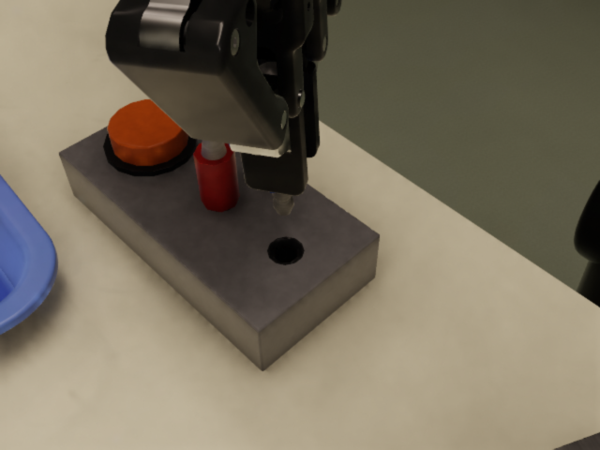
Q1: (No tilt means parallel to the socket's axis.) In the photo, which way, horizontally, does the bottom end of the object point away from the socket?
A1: Right
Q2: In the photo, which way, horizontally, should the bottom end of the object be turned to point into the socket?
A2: Left
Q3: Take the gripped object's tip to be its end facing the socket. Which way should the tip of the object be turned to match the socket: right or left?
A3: Left
